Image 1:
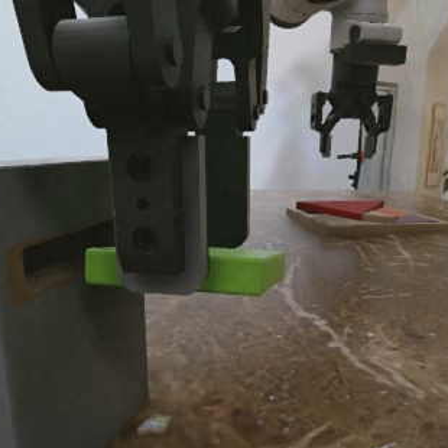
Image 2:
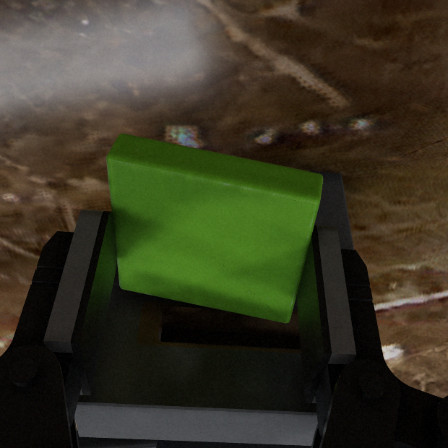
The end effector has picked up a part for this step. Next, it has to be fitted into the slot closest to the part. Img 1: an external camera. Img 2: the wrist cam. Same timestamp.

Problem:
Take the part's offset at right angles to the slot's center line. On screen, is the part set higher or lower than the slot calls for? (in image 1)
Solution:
lower

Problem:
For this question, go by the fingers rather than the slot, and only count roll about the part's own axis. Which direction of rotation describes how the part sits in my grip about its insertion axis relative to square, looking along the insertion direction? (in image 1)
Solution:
Clockwise

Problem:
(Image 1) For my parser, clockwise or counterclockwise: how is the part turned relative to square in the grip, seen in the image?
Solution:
clockwise

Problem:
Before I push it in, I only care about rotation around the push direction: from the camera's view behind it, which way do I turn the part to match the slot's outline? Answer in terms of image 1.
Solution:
Counterclockwise

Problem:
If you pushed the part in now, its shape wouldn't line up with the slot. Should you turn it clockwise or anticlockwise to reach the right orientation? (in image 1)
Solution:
Turn it anticlockwise.

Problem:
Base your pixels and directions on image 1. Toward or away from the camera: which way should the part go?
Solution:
Toward the camera

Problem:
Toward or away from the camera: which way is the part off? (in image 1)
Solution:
Away from the camera
